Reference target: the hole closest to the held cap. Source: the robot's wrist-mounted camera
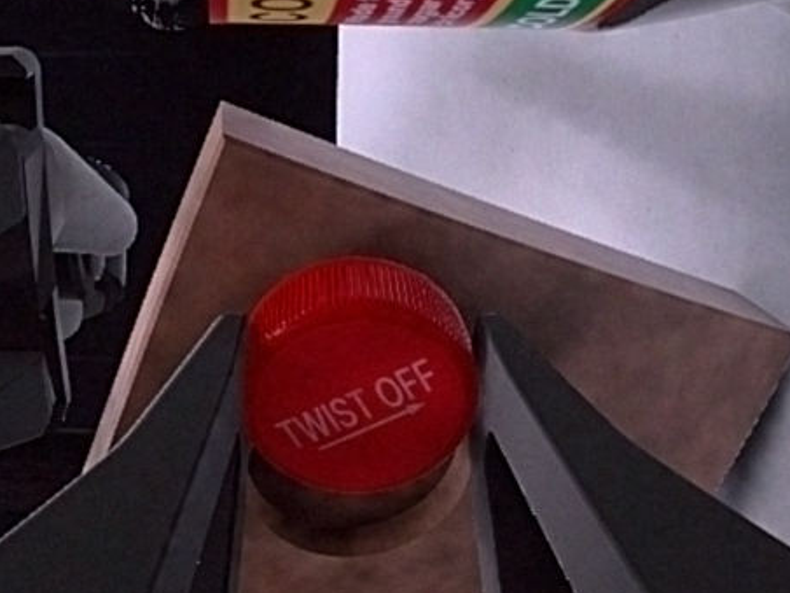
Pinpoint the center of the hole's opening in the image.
[361, 474]
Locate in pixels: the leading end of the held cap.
[355, 356]
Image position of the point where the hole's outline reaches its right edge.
[470, 439]
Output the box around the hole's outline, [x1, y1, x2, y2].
[247, 377, 472, 557]
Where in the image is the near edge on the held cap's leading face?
[325, 259]
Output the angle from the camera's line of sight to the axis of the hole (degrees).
37
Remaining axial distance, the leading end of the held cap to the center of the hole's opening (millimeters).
4.7 mm
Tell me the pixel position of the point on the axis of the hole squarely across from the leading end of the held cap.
[366, 492]
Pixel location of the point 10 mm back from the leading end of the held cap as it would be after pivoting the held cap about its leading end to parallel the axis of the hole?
[368, 393]
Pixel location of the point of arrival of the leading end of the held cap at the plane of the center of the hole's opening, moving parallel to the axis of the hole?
[349, 340]
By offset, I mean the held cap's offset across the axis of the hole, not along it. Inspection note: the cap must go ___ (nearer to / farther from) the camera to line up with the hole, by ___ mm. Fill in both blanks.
Farther from, 22.9 mm
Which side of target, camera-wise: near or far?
Near.
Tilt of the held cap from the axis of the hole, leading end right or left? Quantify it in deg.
8° right
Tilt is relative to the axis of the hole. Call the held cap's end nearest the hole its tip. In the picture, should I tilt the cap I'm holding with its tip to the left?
Yes
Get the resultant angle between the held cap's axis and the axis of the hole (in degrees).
8
